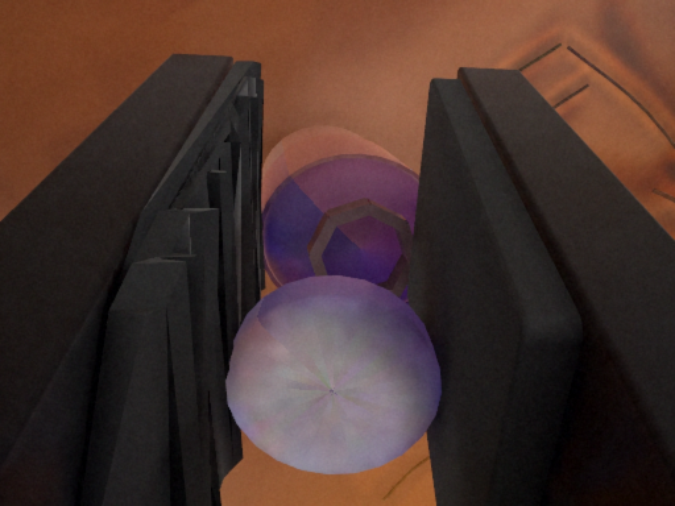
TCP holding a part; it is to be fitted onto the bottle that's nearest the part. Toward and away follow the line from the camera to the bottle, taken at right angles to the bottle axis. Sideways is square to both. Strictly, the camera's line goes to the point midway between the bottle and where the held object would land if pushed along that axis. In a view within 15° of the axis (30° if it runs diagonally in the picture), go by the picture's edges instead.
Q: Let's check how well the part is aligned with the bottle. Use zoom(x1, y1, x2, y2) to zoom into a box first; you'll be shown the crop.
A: zoom(130, 166, 470, 506)
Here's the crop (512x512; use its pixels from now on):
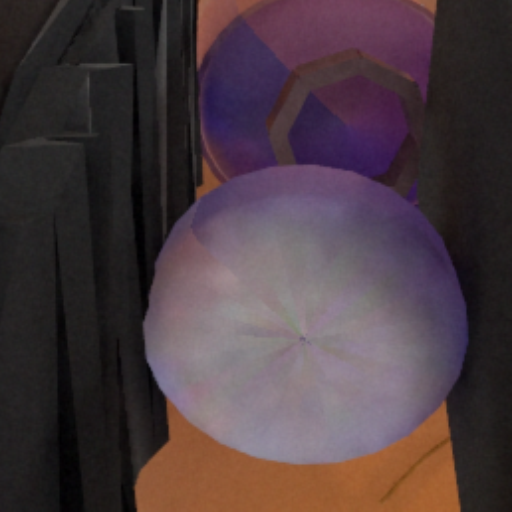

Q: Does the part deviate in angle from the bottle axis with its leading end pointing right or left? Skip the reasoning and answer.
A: right

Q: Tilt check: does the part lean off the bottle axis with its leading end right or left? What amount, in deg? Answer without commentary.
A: right, 5°

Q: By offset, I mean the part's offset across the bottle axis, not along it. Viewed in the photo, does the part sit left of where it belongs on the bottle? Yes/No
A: Yes

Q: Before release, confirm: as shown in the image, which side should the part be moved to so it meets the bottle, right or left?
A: Right

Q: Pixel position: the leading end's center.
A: x=306, y=287

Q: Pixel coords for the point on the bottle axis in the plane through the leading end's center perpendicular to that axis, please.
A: x=409, y=243

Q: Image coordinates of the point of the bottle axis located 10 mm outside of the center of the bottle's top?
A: x=373, y=177

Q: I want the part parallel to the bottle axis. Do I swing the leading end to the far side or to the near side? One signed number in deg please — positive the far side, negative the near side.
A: -4

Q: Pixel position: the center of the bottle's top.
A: x=353, y=139

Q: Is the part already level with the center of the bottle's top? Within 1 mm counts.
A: no

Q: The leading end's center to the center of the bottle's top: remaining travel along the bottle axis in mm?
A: 23.2 mm

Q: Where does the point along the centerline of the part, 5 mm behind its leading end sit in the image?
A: x=305, y=321
